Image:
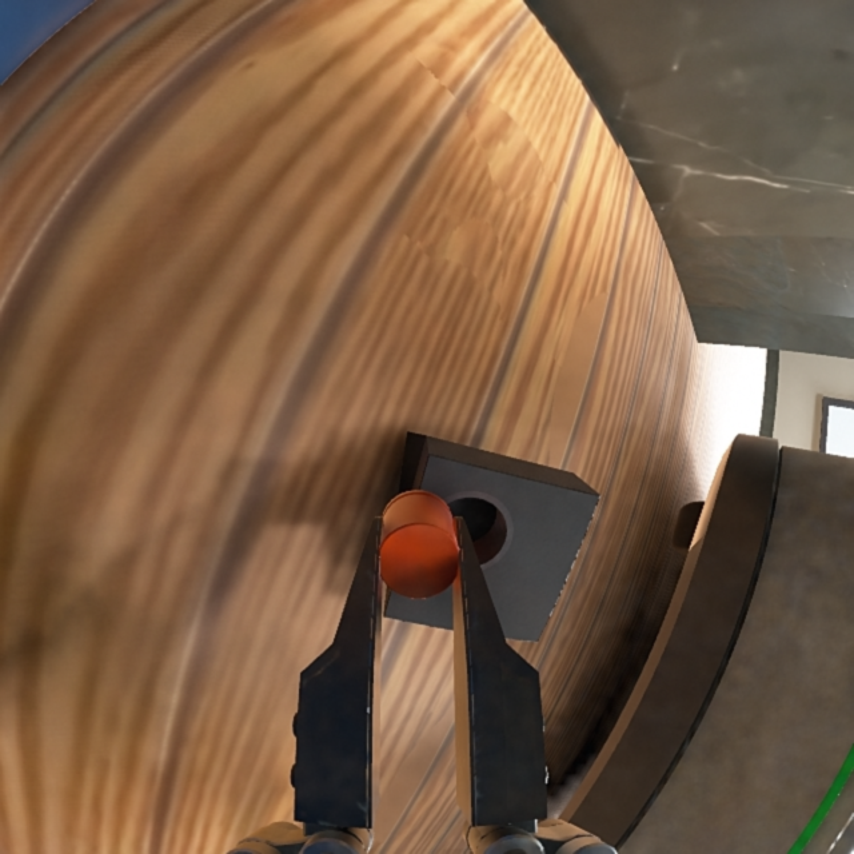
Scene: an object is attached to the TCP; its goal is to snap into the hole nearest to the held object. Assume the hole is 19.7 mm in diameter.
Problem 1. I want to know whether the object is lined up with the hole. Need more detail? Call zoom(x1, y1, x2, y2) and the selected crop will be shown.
zoom(260, 300, 580, 620)
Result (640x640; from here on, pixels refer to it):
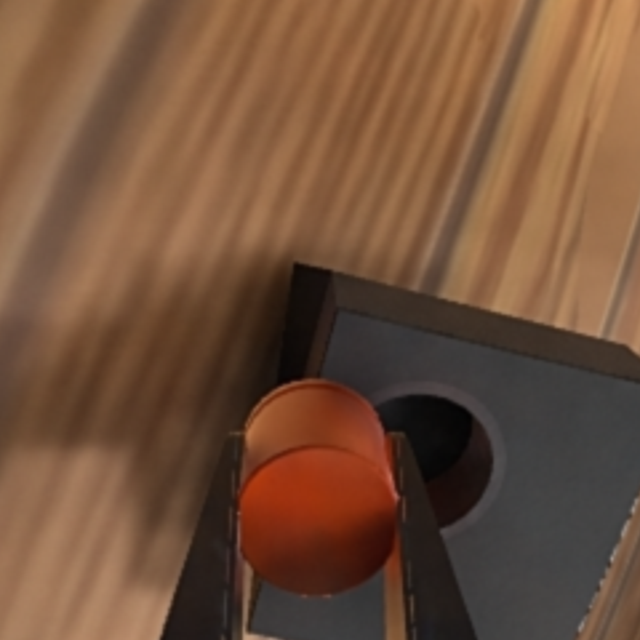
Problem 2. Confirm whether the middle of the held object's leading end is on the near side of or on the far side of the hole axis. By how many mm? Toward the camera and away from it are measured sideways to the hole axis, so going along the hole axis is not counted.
Near side, 5.2 mm
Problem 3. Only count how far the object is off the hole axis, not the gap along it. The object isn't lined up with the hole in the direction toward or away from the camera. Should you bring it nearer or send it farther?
Farther
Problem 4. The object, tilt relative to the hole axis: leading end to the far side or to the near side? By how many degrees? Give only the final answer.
Far side, 5°
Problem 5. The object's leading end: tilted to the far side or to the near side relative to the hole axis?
Far side
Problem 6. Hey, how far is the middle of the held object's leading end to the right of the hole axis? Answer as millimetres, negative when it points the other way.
-12.2
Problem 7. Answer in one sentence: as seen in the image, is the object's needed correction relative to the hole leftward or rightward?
Its needed correction is rightward.
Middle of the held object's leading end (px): (313,447)
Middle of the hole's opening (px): (416,467)
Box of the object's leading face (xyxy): [242, 378, 384, 511]
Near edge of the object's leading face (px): (302,379)
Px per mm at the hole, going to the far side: 7.1
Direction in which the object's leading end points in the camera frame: [-0.04, -0.09, 1.00]
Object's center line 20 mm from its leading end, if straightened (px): (314,525)
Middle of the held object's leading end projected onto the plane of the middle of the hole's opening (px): (313,444)
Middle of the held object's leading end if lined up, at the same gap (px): (416,469)
